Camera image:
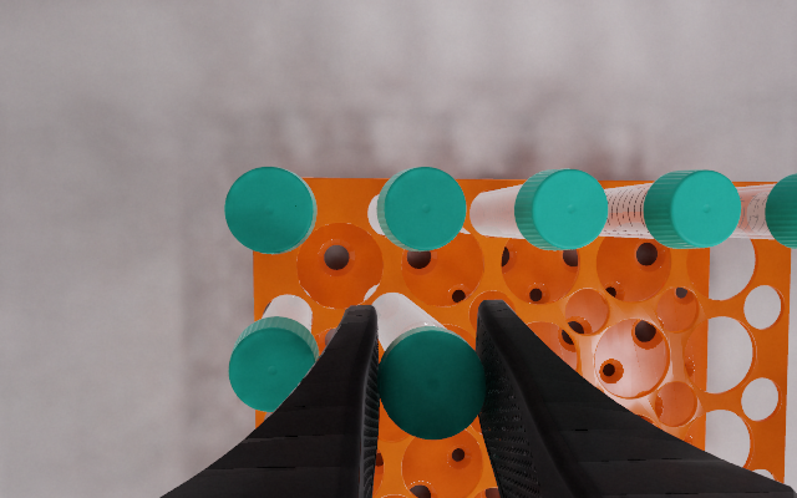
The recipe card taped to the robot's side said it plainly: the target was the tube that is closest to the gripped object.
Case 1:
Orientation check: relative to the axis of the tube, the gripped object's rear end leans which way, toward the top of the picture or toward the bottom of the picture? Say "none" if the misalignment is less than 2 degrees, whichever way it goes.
up
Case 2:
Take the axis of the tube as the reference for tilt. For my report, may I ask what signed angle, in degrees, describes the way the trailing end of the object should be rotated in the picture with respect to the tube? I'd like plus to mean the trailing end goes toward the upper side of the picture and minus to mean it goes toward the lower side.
-11°
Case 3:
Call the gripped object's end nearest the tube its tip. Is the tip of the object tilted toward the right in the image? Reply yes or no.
yes
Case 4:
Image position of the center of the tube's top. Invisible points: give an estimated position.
[425, 355]
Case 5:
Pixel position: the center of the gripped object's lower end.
[429, 379]
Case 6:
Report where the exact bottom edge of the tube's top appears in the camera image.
[425, 389]
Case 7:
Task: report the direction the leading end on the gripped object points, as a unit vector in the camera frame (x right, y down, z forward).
[0.00, 0.14, 0.99]
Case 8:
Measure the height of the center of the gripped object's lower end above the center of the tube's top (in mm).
20.2
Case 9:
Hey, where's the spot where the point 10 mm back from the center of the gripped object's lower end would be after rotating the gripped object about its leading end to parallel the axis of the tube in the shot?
[439, 394]
